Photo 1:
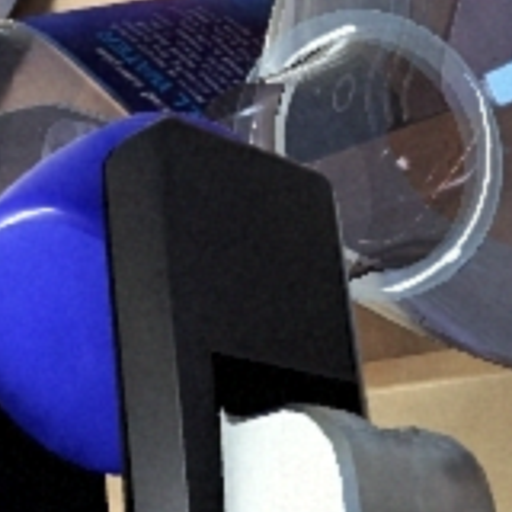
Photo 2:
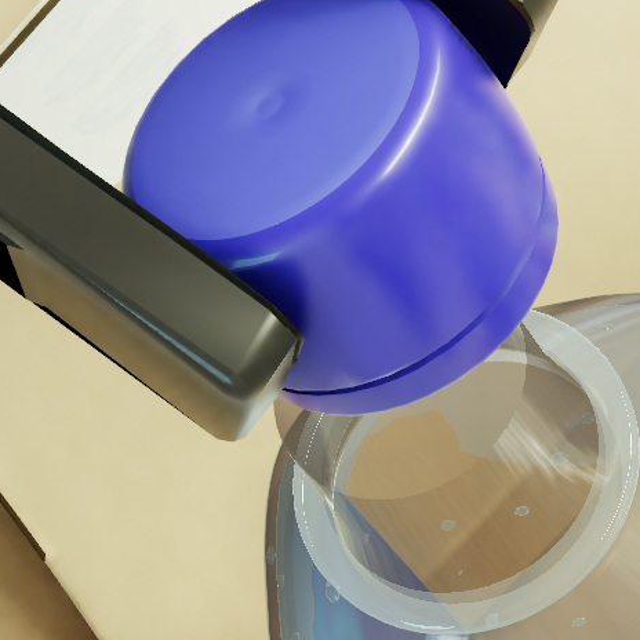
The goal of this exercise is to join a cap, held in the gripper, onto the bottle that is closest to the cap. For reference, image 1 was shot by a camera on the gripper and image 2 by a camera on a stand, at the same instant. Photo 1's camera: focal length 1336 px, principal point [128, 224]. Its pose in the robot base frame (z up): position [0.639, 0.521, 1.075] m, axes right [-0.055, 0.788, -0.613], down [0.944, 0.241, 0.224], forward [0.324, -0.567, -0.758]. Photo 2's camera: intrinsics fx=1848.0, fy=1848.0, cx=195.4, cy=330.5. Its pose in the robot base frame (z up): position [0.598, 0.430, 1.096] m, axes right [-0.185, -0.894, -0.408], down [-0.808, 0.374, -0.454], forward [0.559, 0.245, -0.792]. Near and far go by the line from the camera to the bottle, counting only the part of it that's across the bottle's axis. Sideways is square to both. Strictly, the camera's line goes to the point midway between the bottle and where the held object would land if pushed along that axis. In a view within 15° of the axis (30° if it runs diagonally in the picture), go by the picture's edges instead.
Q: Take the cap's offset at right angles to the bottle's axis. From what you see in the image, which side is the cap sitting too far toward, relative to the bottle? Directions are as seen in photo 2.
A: The right
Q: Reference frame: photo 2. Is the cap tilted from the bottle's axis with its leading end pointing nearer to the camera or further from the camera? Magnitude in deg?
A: 12° nearer
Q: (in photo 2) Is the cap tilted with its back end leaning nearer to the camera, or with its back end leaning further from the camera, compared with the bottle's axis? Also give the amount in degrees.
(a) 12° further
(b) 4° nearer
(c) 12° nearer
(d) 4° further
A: a
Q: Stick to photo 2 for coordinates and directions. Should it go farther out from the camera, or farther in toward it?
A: Farther in toward the camera, 4 mm.
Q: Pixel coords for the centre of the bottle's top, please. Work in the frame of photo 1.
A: [270, 192]
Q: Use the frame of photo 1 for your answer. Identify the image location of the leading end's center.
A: [193, 243]
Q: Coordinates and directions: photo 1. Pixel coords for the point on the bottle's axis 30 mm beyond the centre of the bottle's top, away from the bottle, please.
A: [82, 266]
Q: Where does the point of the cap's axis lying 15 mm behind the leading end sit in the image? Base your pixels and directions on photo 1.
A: [113, 312]
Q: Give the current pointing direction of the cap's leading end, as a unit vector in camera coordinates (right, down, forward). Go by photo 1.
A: [0.53, -0.42, 0.74]
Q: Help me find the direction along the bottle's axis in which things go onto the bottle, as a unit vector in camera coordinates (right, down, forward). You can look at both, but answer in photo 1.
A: [0.61, -0.22, 0.76]
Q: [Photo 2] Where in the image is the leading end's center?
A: [399, 272]
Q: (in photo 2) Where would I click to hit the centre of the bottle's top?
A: [395, 375]
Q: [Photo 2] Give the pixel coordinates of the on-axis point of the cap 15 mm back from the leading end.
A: [312, 161]
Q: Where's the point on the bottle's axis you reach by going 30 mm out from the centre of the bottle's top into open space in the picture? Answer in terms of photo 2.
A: [262, 195]
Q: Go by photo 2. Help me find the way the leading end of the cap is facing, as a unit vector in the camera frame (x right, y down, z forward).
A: [0.52, 0.56, 0.65]
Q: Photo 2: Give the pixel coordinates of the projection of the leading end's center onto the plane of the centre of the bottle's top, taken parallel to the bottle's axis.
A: [425, 312]
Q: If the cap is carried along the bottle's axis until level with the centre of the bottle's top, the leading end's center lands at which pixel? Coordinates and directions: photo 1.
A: [233, 227]
